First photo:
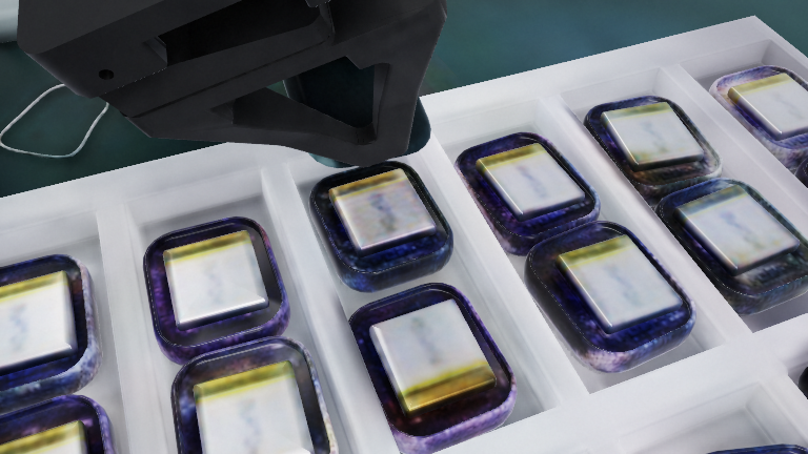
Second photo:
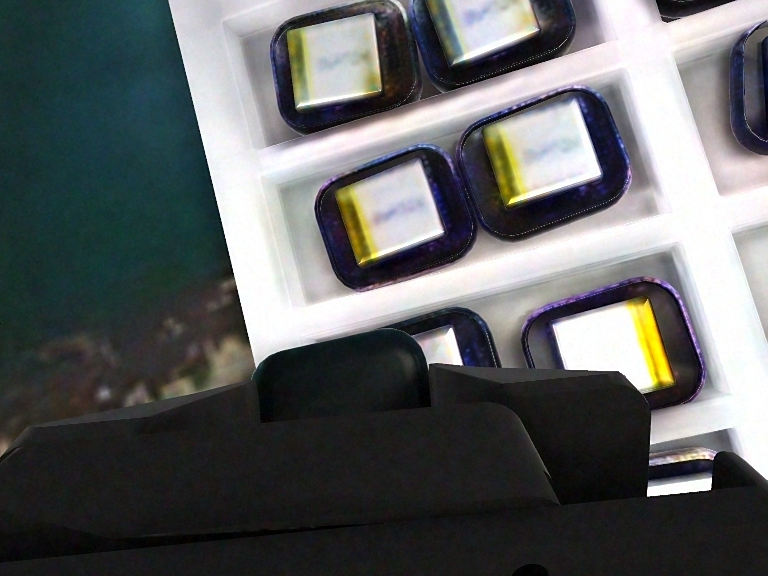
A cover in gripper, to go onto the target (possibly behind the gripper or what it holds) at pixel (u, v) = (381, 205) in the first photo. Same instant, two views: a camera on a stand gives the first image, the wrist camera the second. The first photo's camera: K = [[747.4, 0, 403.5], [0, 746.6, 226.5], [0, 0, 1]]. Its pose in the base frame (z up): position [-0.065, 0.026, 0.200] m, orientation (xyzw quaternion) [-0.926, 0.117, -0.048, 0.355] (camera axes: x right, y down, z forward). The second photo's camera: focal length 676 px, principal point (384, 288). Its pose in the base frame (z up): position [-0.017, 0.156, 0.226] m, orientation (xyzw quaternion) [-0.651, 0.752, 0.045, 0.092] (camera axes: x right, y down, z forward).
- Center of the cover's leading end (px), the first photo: (355, 100)
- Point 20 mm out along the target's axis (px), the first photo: (380, 159)
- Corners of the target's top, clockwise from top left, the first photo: (327, 187), (402, 165), (438, 224), (358, 249)
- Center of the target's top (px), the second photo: (418, 380)
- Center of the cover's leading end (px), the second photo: (346, 413)
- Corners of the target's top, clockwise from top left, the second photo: (360, 350), (452, 323), (478, 411), (384, 436)
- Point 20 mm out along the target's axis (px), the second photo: (407, 386)
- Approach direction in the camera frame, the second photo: [0.20, 0.05, 0.98]
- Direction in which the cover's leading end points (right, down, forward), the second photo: [-0.02, 0.15, 0.99]
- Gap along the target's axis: 32.2 mm
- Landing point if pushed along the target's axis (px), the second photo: (372, 399)
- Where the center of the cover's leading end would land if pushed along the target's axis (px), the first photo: (359, 177)

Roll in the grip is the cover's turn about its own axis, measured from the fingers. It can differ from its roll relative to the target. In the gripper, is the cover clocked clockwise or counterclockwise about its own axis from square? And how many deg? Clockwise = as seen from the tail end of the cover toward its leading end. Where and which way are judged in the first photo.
Counterclockwise, 7°

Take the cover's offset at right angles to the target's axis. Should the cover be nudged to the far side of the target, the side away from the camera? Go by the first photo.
No

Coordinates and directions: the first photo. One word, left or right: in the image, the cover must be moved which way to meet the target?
right

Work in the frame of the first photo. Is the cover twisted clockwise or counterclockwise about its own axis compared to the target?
Clockwise

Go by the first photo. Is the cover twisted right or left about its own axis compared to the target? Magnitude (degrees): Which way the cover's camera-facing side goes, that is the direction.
Left, 3°

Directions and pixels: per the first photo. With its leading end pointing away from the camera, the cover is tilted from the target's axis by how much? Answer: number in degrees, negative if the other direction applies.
12

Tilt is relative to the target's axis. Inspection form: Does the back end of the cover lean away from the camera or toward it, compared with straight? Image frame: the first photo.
The back end leans 12° toward the camera.

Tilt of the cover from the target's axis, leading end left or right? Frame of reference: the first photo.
Left

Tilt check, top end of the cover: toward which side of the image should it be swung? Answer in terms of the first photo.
Left

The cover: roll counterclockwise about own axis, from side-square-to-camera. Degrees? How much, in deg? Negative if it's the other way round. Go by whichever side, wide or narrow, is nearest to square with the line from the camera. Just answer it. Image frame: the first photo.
22

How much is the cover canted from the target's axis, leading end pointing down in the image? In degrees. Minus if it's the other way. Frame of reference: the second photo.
5

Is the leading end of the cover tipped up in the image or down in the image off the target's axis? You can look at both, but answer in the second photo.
Down
